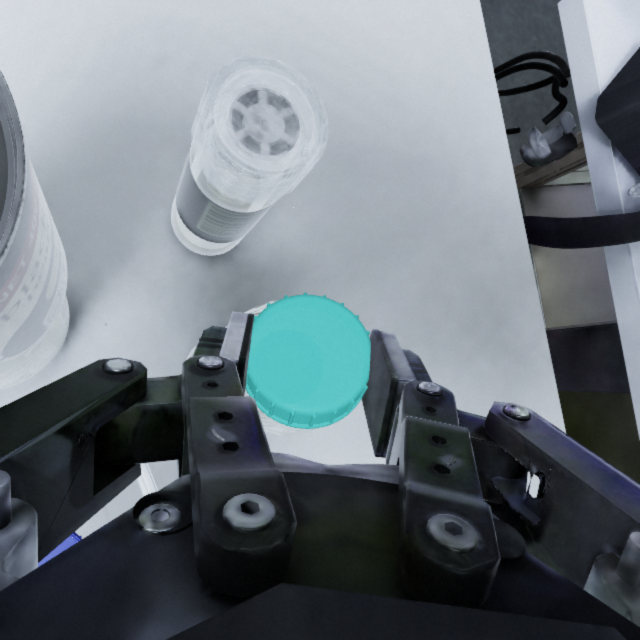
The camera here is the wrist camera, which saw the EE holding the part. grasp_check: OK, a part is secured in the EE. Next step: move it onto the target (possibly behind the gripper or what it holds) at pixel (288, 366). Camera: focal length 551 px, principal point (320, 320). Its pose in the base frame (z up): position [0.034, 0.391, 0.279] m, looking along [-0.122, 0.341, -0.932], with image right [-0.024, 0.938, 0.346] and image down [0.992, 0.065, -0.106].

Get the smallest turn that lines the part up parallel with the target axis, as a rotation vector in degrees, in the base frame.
[-12, 19, 0]

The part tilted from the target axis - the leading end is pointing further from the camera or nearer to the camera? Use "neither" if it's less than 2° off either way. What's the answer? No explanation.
further

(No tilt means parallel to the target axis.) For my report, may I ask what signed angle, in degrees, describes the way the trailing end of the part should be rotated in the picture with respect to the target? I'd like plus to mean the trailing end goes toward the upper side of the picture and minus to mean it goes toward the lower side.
-20°

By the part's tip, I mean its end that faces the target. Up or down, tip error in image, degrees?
Down 20°

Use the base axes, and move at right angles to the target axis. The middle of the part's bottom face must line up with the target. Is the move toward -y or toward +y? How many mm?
+y, 0.5 mm

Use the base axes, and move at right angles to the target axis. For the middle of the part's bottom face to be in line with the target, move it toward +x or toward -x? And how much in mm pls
+x, 0.2 mm

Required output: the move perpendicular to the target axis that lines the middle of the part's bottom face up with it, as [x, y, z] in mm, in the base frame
[0.2, 0.5, 0.0]

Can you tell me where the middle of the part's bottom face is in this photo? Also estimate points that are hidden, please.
(305, 364)

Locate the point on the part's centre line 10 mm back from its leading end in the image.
(309, 352)

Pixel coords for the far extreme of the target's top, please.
(351, 360)

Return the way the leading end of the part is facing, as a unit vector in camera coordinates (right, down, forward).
[-0.14, 0.44, 0.89]

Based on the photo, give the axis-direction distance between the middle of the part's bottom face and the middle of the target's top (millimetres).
19.3 mm

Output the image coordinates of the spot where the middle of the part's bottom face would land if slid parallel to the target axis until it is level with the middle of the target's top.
(287, 366)

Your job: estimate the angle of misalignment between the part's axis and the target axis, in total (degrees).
23°
